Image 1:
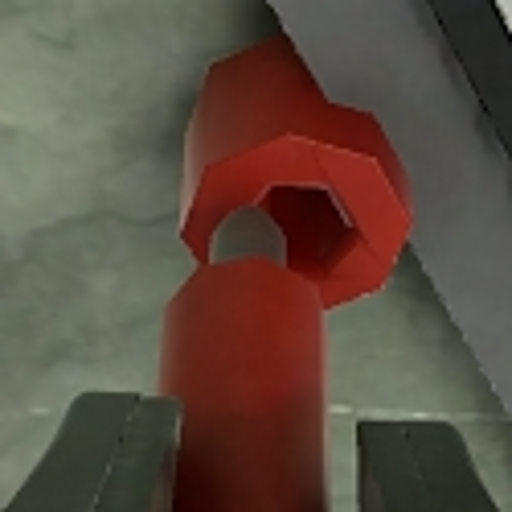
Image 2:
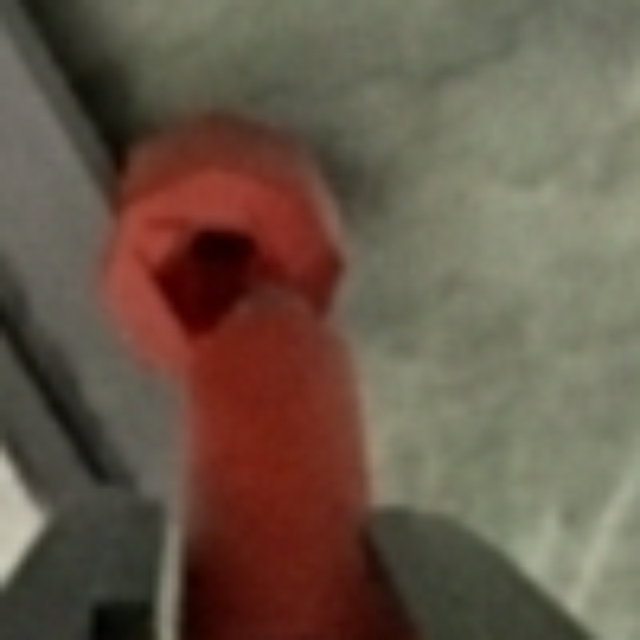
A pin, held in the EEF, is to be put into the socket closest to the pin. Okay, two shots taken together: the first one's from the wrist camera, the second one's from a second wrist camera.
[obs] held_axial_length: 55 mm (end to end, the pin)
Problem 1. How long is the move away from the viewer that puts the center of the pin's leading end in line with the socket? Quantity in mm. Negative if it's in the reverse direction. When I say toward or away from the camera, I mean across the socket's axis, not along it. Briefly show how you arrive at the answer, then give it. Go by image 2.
Image 2: leading end at (271, 305), socket at (222, 280)
Image 1: leading end at (249, 223), socket at (295, 231)
Let g be the gap along the axis, d the offset away from image 2's camera, and s the offset to the right in image 2
s ≈ 3.8 mm
In image 2 it looks 1.9 mm out along the axis: 0.36 g + 0.93 d - 0.03 s = 1.9
In image 1 it looks -0.7 mm out along the axis: 0.62 g - 0.79 d - 0.01 s = -0.7
Solving: g = 1.1 mm, d = 1.7 mm
=> -1.7
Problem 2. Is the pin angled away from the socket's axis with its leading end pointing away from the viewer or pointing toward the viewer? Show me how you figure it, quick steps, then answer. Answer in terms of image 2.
If it were straight, the pin would be seen about 22° from end-on
It's seen about 25° from end-on
Its tail end leans 25 - 22 = 3° away from the viewer, so its leading end points toward the viewer
=> Toward
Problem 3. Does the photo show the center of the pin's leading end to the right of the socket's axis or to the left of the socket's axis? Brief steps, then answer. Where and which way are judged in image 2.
Leading end at (271, 305), socket at (222, 280)
Gap along the axis ≈ 1.2 mm
Pushed straight in, it lands at (271, 300)
Its miss has a component of 48.6 px to the right
Scale that way ≈ 12.77 px/mm
Offset = 48.6 / 12.77 = 3.8 mm
=> Right
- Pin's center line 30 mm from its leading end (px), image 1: (241, 467)
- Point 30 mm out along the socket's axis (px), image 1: (295, 490)
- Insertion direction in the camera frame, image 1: [0.03, -0.71, 0.71]
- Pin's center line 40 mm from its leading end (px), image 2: (283, 584)
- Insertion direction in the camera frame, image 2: [0.04, -0.24, 0.97]
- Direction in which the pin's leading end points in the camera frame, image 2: [0.03, -0.29, 0.96]
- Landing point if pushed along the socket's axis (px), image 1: (249, 214)
